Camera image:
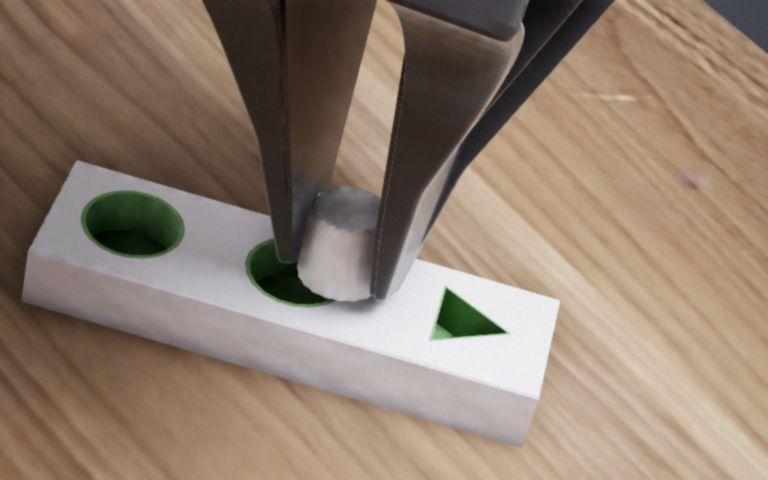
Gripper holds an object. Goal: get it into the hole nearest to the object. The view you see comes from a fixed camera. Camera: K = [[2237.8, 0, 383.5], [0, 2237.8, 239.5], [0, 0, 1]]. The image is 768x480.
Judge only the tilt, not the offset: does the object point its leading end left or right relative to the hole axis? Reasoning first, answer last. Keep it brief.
Leading end at [341, 273]
10 mm back along its center line: [347, 232]
If it were straight, that would be at [351, 234]
The difference has a component of 4.2 px left
At about 5.17 px/mm, that's 4.2 / 5.17 = 0.8 mm
Its upper end leans asin(0.8 / 10) = 5° that way, so its leading end points right
So: Right

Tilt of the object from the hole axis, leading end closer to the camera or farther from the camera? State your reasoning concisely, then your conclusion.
Leading end at [341, 273]
10 mm back along its center line: [347, 232]
If it were straight, that would be at [351, 234]
The difference has a component of 1.2 px farther from the camera
At about 3.25 px/mm, that's 1.2 / 3.25 = 0.4 mm
Its upper end leans asin(0.4 / 10) = 2° that way, so its leading end points closer to the camera
So: Closer

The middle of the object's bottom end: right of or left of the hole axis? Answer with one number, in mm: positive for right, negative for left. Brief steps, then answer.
Leading end at [341, 273], hole at [297, 271]
Gap along the axis ≈ 1.9 mm
Pushed straight in, it lands at [339, 280]
Its miss has a component of 43.5 px right
Scale that way ≈ 5.08 px/mm
Offset = 43.5 / 5.08 = 8.6 mm
So: +8.6
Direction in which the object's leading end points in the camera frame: [-0.13, 0.79, 0.60]
